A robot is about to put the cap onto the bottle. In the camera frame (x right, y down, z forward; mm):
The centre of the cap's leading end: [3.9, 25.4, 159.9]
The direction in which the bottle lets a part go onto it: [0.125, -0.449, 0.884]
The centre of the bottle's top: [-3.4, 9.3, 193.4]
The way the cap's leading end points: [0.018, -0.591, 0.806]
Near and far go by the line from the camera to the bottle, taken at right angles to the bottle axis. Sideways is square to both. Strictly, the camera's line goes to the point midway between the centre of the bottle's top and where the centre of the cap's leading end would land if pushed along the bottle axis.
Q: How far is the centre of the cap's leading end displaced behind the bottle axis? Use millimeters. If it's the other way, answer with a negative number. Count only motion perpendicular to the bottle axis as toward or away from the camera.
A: -3.1

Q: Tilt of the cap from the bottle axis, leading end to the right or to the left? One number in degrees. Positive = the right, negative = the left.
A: -8

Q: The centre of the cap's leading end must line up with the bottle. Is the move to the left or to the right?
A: Left

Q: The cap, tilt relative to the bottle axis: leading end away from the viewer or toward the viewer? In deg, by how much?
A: Toward, 8°
